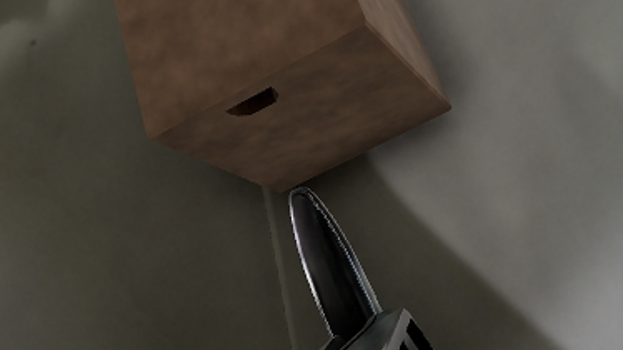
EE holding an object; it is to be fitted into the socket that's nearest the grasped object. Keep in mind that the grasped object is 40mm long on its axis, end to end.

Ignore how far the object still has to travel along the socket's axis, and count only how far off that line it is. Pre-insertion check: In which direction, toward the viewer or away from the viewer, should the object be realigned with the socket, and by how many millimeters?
Away from the viewer, 9 mm

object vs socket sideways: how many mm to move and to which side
2 mm, left

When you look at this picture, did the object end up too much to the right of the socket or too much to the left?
right

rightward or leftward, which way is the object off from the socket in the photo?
rightward

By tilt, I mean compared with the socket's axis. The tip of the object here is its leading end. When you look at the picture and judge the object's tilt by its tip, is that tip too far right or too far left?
The tip is too far left.

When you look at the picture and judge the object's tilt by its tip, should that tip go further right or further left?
The tip should go further right.

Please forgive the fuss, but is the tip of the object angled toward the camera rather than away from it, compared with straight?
Yes
